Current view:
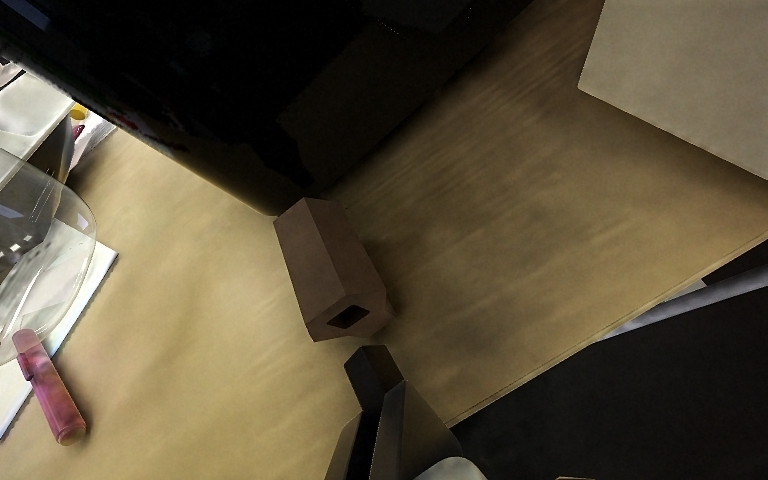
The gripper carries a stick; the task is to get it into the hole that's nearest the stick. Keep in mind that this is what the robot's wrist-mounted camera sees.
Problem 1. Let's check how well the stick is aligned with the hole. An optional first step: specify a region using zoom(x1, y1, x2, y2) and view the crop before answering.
zoom(300, 290, 450, 440)
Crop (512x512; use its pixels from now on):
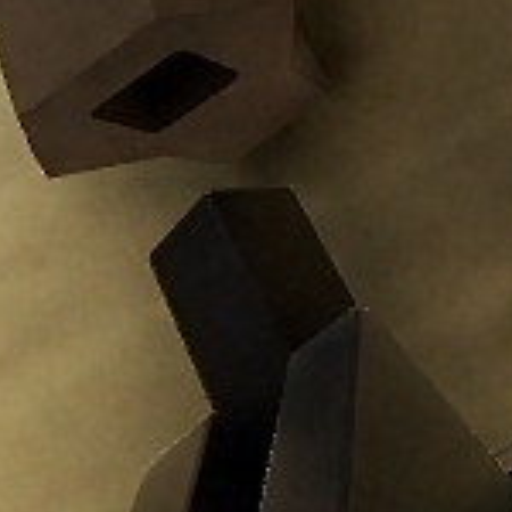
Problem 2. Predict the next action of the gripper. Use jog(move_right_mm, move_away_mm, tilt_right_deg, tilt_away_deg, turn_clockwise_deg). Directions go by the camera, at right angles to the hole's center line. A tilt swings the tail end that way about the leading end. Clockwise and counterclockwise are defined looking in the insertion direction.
jog(0.0, -0.1, -3, 4, 17)
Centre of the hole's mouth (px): (168, 93)
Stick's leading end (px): (219, 215)
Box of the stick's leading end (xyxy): [140, 177, 293, 256]
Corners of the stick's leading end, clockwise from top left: (205, 185), (293, 177), (231, 242), (140, 256)
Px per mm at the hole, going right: 10.9
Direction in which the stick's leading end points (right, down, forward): [-0.48, -0.64, 0.60]
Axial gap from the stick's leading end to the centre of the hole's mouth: 12.2 mm
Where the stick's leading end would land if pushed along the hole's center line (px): (168, 94)
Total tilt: 5°
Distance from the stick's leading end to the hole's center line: 0.1 mm
